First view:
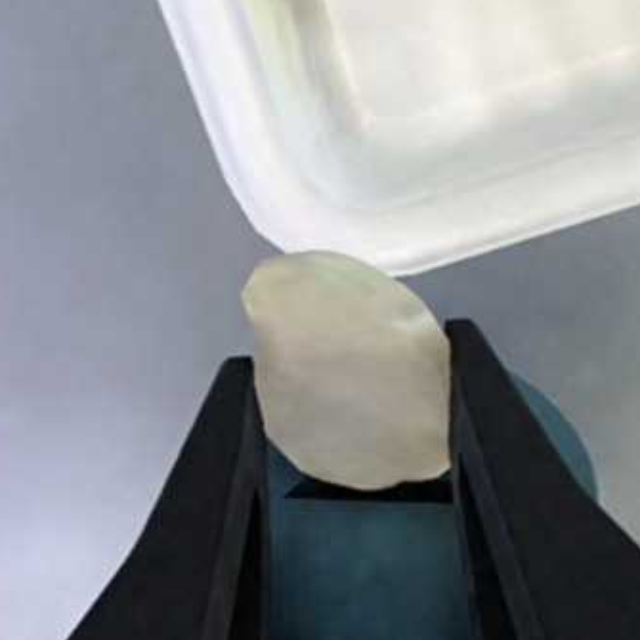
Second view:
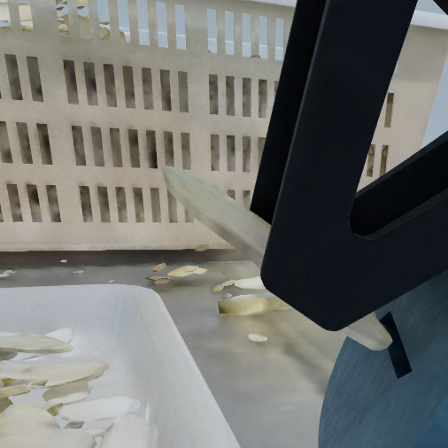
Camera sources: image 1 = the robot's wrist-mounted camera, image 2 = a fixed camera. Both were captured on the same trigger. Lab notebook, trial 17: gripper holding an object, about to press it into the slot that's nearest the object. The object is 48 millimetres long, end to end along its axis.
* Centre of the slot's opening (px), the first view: (381, 490)
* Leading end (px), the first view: (381, 484)
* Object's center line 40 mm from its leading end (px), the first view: (325, 300)
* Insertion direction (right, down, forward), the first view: [0.10, 0.70, 0.70]
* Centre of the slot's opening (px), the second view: (393, 343)
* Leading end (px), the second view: (388, 340)
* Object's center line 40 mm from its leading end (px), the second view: (207, 204)
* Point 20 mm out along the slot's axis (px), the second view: (301, 294)
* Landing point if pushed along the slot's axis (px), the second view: (393, 343)
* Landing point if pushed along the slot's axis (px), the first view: (382, 489)
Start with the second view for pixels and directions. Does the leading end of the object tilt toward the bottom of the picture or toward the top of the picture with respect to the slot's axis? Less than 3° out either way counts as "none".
Down
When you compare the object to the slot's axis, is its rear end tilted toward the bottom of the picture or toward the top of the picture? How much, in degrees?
Up, 8°
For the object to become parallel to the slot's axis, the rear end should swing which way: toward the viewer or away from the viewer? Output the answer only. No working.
Away
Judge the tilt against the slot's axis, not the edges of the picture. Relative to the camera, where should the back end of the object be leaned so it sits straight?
Away from the camera
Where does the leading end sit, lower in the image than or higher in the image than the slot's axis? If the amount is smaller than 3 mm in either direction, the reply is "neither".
neither
